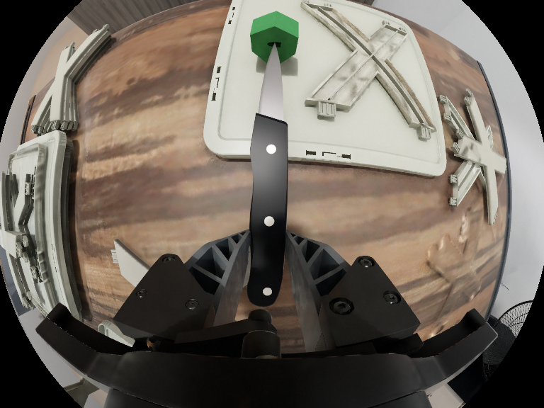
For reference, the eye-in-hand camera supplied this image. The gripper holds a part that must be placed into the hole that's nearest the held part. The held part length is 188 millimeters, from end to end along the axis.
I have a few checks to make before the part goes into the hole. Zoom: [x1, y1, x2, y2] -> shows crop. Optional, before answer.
[220, 10, 320, 110]
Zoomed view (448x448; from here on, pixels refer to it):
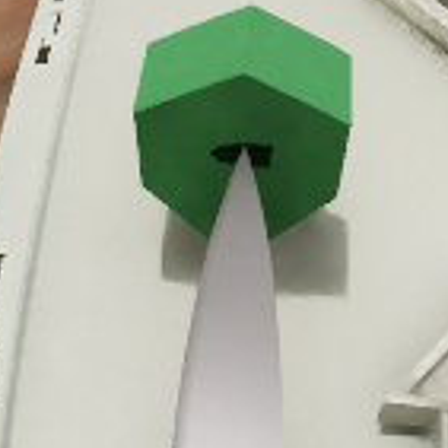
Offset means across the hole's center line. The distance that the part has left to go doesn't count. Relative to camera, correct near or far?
Far
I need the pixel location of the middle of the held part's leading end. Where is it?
(244, 147)
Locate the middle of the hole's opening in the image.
(240, 154)
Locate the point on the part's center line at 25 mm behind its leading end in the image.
(236, 250)
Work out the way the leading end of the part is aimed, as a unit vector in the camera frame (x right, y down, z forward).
[0.05, -1.00, -0.04]
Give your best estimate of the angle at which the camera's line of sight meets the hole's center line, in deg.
45
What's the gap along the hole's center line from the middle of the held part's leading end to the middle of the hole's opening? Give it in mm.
0.4 mm
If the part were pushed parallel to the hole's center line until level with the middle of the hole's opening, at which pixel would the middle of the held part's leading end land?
(244, 146)
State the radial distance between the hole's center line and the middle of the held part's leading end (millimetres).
2.5
